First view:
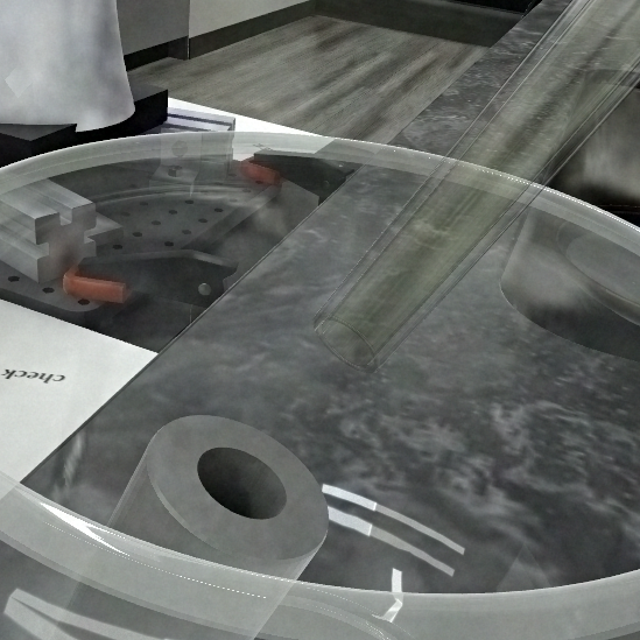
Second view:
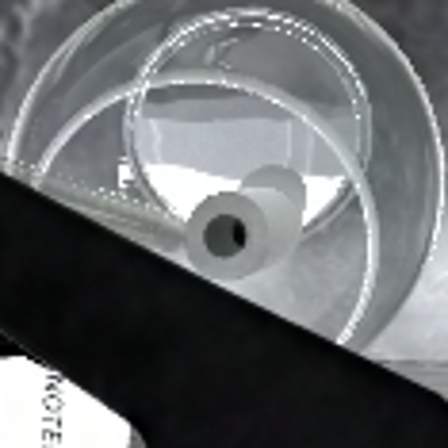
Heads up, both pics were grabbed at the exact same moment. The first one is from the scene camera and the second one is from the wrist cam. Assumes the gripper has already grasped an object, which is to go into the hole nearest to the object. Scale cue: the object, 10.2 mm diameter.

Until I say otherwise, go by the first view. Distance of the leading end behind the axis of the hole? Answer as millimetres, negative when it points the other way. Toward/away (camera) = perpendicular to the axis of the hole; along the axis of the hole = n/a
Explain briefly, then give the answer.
The first view: leading end at (346, 343), hole at (242, 481)
The second view: leading end at (170, 233), hole at (225, 236)
Let g be the gap along the axis, d the offset away from the first view's camera, and s the offset to the right in the first view
s ≈ 1.8 mm
In the first view it looks 20.8 mm out along the axis: 0.8 g + 0.59 d - 0.01 s = 20.8
In the second view it looks 13.8 mm out along the axis: 0.29 g + 0.94 d - 0.19 s = 13.8
Solving: g = 19.3 mm, d = 9.1 mm
Answer: +9.1
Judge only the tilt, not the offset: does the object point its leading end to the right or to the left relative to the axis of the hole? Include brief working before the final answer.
Leading end at (346, 343)
30 mm back along its center line: (518, 143)
If it were straight, that would be at (486, 120)
The difference has a component of 39.0 px to the right
At about 9.64 px/mm, that's 39.0 / 9.64 = 4.0 mm
Its back end leans asin(4.0 / 30) = 8° that way, so its leading end points to the left
Answer: left
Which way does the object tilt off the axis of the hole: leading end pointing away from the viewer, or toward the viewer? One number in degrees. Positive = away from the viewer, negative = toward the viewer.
0
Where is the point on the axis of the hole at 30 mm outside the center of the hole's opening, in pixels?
(363, 285)
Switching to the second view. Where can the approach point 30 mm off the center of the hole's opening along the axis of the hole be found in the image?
(190, 243)
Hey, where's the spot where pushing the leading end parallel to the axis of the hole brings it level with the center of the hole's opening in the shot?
(193, 229)
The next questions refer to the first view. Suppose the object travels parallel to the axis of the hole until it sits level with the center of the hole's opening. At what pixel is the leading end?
(276, 454)
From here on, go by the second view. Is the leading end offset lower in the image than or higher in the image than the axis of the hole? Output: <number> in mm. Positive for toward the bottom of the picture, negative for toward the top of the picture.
-3.4
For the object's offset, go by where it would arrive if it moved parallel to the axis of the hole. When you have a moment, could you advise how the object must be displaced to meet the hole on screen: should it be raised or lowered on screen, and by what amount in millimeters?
Lowered, 3.4 mm
